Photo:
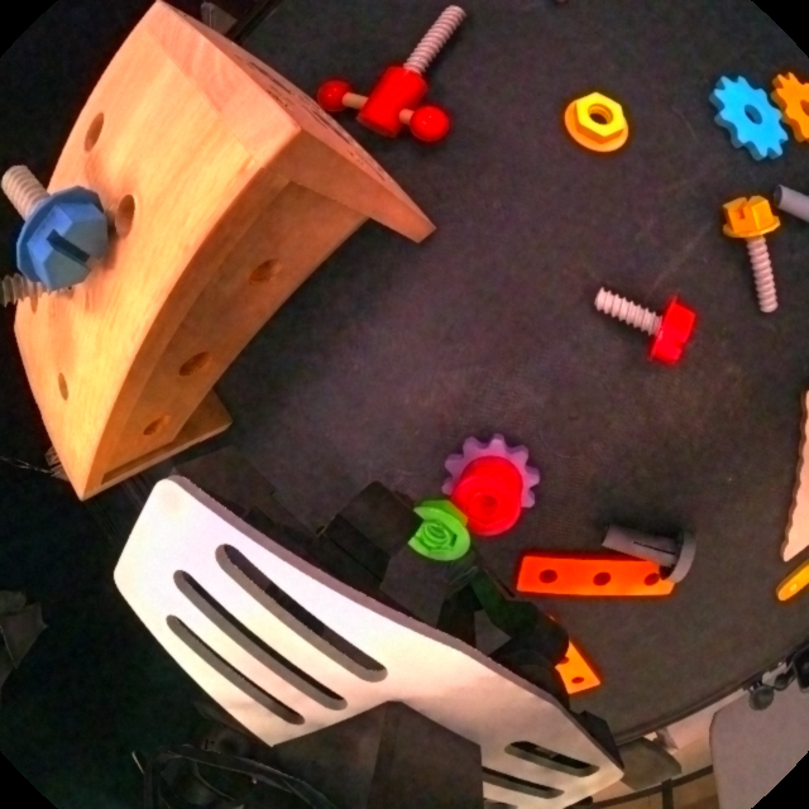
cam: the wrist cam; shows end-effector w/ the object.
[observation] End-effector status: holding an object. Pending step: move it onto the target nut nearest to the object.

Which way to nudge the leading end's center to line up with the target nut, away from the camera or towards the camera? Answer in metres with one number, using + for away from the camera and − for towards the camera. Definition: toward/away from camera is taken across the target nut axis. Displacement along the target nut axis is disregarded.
-0.0121
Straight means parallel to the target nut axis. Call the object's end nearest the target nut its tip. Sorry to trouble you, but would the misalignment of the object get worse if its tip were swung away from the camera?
No
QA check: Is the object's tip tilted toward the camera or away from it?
The tip is tilted 11° toward the camera.
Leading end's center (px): x=442, y=519
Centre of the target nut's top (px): x=485, y=506
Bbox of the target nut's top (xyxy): [449, 474, 521, 536]
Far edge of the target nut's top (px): x=475, y=534
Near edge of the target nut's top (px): x=495, y=475
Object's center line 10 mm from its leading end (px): x=435, y=532
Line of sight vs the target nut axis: 32 deg
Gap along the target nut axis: 0.0025 m
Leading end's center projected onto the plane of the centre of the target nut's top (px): x=443, y=516
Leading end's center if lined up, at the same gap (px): x=484, y=509
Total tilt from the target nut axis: 11 deg
